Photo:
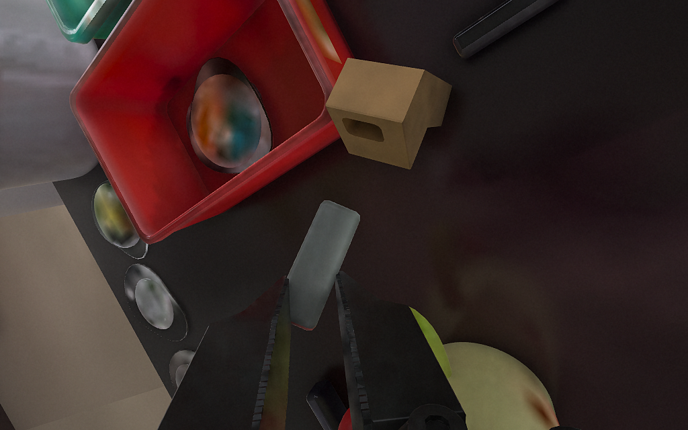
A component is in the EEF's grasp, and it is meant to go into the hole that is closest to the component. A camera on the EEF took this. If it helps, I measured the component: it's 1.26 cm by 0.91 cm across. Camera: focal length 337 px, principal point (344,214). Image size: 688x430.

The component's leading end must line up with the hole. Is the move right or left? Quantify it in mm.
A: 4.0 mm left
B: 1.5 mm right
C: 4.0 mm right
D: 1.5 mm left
A
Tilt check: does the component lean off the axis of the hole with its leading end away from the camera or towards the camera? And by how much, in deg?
4 deg away
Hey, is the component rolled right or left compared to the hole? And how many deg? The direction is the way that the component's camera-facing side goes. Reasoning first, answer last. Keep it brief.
Across its leading end, its midline runs from (323,200) to (360,216)
Matched to the hole, that would run from (324,203) to (360,214)
So it's rolled about 19° right
Answer: 19 deg right
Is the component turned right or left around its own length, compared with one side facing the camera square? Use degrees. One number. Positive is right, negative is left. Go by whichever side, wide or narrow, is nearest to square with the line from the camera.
-3
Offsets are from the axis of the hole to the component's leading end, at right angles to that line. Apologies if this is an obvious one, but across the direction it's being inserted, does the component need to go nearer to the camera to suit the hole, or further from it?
further
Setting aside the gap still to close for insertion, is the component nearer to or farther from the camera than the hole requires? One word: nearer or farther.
nearer
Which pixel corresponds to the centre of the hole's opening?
(363,130)
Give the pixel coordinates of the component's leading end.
(342,208)
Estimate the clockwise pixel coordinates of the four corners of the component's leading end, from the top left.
(324,196), (362,212), (359,219), (323,205)
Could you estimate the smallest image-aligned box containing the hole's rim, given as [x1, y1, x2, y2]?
[342, 117, 384, 141]
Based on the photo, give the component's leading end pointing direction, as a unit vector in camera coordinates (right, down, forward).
[0.38, -0.88, 0.28]
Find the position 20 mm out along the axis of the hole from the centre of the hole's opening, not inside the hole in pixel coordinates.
(340,181)
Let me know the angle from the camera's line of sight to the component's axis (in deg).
73
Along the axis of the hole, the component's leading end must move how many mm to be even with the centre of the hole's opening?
30.0 mm
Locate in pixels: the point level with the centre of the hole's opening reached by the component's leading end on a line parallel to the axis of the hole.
(378,125)
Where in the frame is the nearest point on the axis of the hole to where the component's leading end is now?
(328,208)
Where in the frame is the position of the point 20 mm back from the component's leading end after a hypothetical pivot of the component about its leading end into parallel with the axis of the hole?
(315,269)
